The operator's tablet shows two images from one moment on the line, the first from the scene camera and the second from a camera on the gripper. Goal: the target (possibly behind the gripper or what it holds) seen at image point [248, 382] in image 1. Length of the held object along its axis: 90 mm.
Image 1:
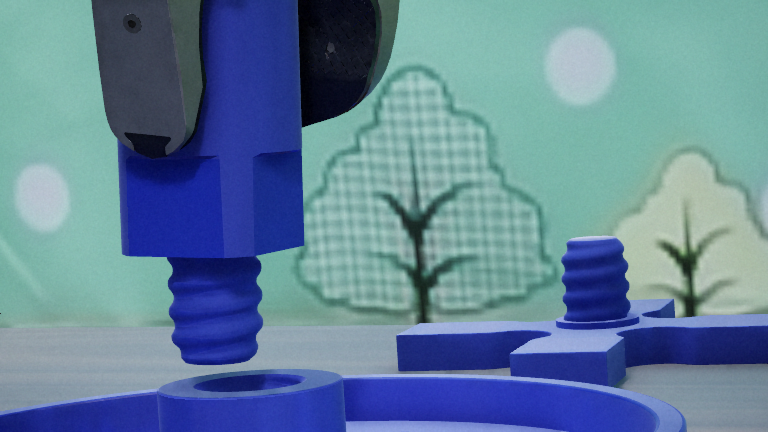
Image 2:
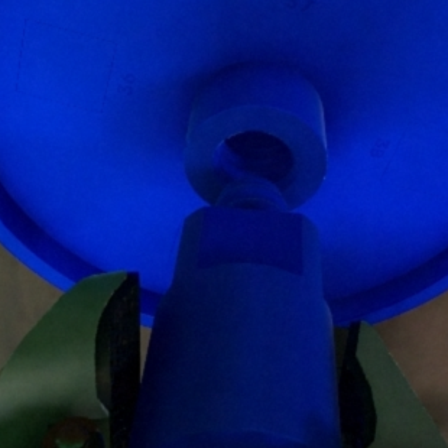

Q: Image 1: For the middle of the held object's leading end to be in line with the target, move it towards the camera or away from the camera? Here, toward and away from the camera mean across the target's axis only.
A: Towards

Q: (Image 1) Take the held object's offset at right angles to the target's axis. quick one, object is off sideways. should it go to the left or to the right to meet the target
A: to the right

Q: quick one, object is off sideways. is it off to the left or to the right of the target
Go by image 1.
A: to the left

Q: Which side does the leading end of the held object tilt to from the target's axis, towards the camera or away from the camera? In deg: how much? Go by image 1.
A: 0°

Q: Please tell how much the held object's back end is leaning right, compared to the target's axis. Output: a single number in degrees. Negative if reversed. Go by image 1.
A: 2
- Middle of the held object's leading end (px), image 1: (218,360)
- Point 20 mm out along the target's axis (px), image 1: (243,297)
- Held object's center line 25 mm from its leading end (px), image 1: (215,254)
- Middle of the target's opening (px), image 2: (255,166)
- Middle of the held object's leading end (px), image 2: (252,196)
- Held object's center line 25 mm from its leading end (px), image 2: (248,255)
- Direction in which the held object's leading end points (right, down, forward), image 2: [-0.03, -0.53, 0.85]
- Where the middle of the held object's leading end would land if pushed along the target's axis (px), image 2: (252,185)
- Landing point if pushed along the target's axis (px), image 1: (220,382)

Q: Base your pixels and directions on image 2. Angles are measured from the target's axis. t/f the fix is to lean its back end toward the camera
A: false

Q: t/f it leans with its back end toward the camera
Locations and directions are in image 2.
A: true

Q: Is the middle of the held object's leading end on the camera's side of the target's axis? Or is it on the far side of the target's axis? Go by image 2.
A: Far side
